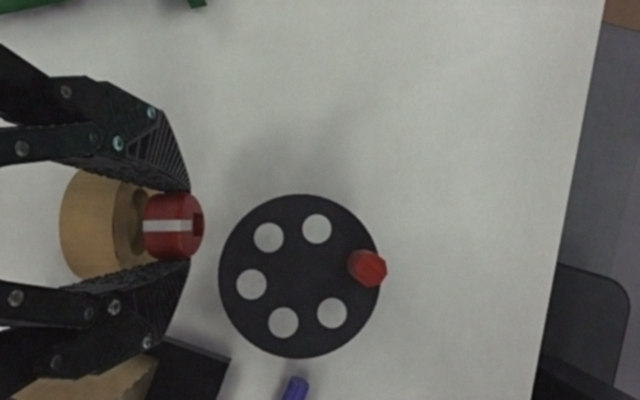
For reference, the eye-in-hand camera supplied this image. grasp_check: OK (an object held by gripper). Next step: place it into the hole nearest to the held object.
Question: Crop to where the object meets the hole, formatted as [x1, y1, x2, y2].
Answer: [20, 160, 200, 340]
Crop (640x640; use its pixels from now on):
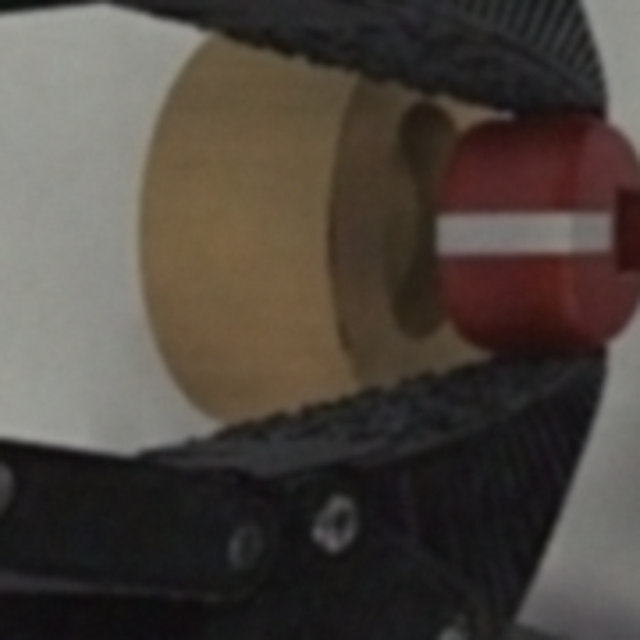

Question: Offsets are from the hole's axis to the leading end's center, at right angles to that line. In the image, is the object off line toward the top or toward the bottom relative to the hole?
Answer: Toward the bottom

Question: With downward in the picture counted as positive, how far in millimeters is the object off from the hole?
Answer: +2.1 mm

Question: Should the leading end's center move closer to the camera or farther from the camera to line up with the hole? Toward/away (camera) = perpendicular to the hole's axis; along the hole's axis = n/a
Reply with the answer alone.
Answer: Farther

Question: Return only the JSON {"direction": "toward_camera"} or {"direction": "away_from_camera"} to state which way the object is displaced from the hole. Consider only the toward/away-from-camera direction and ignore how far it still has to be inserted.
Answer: {"direction": "toward_camera"}

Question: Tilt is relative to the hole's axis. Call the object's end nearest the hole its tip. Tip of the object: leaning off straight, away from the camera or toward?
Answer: Away

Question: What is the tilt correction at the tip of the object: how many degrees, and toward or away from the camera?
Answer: 6° toward the camera

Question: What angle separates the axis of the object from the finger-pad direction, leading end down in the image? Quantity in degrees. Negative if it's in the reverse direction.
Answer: 0
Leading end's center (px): [490, 234]
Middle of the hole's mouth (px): [433, 220]
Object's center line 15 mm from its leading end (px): [593, 232]
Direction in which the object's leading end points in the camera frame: [-1.00, 0.02, 0.06]
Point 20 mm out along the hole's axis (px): [560, 220]

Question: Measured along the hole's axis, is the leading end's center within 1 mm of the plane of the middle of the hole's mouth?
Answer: No
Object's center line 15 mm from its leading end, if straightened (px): [597, 234]
